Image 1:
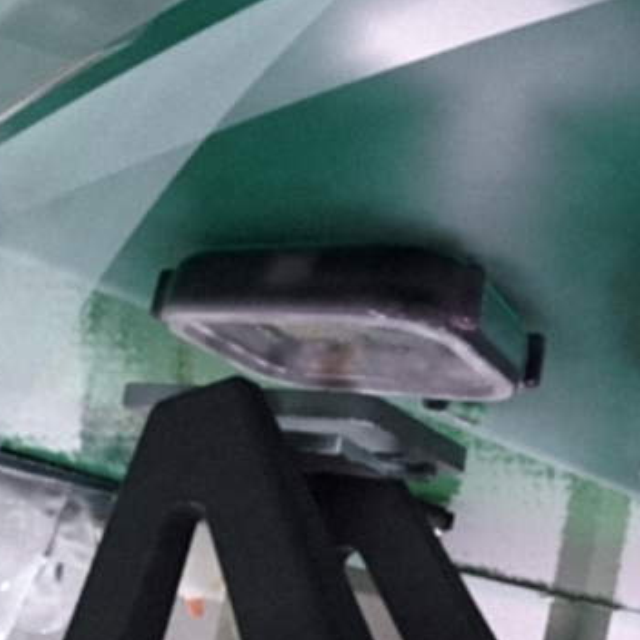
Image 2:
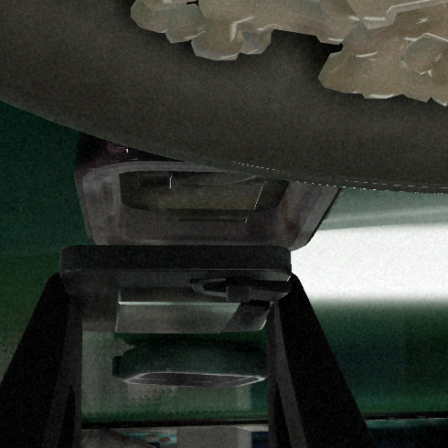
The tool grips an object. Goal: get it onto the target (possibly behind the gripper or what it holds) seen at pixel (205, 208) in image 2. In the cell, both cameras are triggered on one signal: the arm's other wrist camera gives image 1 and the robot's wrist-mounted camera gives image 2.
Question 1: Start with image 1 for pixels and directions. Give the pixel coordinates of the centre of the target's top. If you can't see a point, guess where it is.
(341, 350)

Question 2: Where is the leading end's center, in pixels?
(297, 417)

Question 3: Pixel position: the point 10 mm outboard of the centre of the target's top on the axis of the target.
(326, 422)

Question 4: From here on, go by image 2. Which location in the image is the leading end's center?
(173, 282)

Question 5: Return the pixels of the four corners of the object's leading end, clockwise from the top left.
(57, 244), (294, 245), (260, 312), (80, 312)

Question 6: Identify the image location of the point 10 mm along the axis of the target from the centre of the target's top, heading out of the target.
(205, 276)

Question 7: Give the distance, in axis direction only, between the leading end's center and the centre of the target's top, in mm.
11 mm

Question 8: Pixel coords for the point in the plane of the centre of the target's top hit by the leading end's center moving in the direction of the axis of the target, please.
(174, 211)

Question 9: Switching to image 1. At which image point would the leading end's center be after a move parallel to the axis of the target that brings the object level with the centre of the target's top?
(313, 339)

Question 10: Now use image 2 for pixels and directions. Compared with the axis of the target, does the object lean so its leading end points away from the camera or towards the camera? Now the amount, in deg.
Away, 1°

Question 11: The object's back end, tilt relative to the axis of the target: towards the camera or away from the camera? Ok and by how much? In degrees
Towards, 1°

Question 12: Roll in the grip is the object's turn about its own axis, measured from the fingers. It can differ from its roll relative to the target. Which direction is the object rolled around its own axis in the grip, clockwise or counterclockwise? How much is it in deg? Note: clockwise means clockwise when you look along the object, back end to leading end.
Clockwise, 1°

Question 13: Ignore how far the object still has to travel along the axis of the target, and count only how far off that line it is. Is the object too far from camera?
Yes
